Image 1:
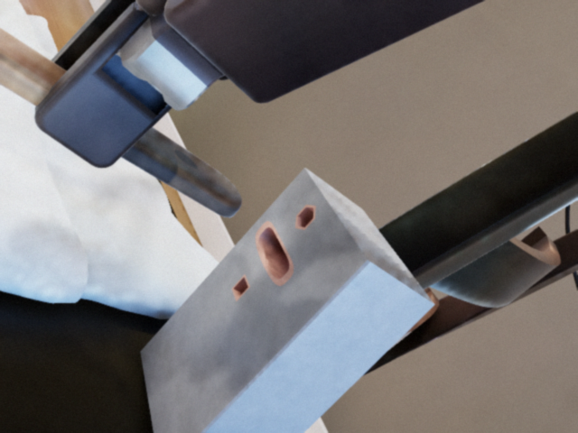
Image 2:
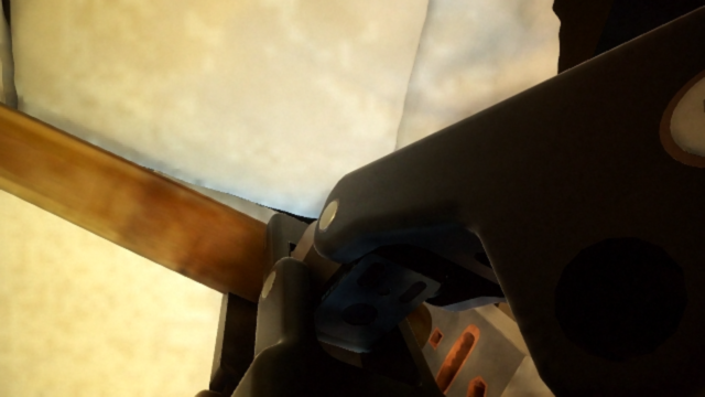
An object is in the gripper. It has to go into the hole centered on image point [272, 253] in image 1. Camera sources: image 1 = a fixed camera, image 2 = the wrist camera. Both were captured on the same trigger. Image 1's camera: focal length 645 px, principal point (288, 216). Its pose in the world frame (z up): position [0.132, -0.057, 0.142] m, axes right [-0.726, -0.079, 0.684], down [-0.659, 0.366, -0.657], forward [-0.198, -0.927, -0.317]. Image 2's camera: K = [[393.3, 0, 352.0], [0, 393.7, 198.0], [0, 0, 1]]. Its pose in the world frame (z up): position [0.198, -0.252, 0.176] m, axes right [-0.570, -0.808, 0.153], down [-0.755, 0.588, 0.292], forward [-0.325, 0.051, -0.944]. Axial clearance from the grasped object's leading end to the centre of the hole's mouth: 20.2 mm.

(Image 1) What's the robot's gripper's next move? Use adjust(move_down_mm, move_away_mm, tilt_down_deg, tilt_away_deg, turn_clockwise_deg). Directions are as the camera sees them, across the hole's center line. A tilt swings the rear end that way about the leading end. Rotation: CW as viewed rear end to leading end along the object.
adjust(7.0, -2.4, 0, -1, 0)
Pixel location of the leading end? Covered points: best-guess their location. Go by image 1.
(233, 202)
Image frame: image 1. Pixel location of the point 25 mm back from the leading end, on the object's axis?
(165, 160)
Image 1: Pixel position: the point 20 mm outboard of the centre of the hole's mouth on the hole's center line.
(224, 224)
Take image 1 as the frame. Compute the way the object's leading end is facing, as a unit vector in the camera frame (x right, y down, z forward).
[0.70, 0.45, 0.55]
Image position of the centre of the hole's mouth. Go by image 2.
(454, 361)
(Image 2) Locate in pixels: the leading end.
(421, 339)
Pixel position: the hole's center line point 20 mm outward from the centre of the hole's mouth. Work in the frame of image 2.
(408, 341)
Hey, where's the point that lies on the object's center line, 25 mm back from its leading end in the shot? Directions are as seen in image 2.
(356, 309)
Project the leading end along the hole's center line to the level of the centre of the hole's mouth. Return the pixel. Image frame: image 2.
(468, 360)
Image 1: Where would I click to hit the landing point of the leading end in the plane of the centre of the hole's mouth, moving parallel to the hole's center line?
(280, 232)
